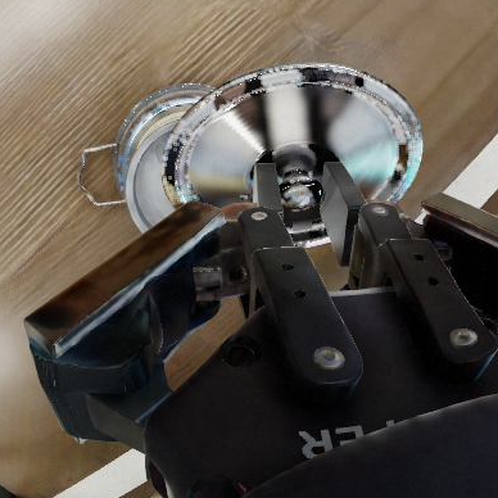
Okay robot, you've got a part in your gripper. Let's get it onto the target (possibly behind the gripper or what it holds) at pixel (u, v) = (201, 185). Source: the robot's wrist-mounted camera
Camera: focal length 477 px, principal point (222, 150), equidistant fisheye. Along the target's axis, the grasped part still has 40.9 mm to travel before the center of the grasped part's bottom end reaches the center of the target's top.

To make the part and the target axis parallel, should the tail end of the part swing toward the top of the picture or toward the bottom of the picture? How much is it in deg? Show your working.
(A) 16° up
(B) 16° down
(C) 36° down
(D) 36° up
Leading end at (293, 169)
10 mm back along its center line: (297, 189)
If it were straight, that would be at (301, 174)
The difference has a component of 16.2 px toward the bottom of the picture
At about 2.75 px/mm, that's 16.2 / 2.75 = 5.9 mm
Its tail end leans asin(5.9 / 10) = 36° that way, so its leading end points toward the top of the picture
Answer: D
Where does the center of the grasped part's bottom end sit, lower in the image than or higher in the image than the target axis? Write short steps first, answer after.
Leading end at (293, 169), target at (201, 185)
Gap along the axis ≈ 40.9 mm
Pushed straight on, it lands at (269, 153)
Its miss has a component of 30.8 px toward the top of the picture
Scale that way ≈ 2.17 px/mm
Offset = 30.8 / 2.17 = 14.2 mm
Answer: higher
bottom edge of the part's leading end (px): (280, 234)
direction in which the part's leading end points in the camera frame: [-0.03, -0.70, 0.71]
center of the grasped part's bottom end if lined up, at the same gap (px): (210, 209)
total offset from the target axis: 34.4 mm
